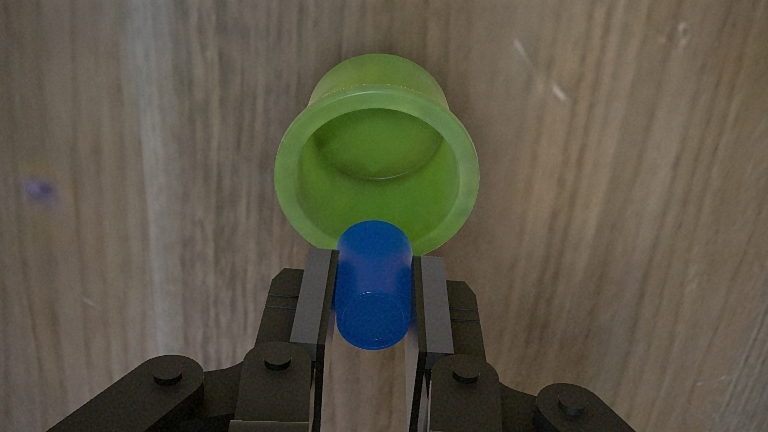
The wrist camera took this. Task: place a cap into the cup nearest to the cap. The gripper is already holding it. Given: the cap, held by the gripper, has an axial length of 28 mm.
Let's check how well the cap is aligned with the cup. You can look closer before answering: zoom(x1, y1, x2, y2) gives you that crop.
zoom(220, 2, 650, 432)
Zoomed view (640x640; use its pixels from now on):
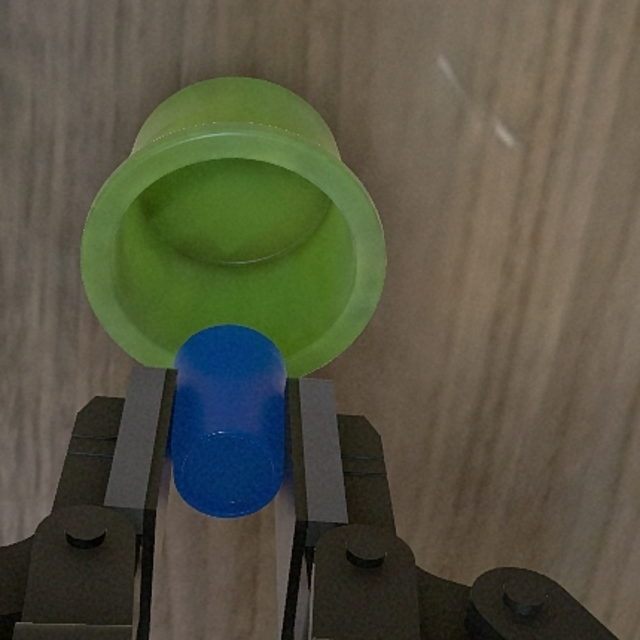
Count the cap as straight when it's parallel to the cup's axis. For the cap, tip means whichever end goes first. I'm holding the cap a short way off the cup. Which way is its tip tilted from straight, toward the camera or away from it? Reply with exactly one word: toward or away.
away
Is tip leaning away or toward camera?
away
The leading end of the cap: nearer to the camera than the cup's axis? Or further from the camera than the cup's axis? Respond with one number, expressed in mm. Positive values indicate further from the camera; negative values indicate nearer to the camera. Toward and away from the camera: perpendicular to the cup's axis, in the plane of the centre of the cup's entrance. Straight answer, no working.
+9
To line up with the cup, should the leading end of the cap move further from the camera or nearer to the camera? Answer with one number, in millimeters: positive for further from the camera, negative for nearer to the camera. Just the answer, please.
-9
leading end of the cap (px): (228, 373)
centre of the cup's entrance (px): (233, 270)
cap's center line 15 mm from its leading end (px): (228, 425)
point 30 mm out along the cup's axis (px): (231, 376)
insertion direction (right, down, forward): [0.00, -0.56, 0.83]
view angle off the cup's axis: 32°
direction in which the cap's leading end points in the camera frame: [0.00, -0.49, 0.87]
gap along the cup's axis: 17 mm
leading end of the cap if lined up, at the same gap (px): (232, 328)
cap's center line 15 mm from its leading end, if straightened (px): (227, 432)
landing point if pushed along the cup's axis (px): (230, 313)
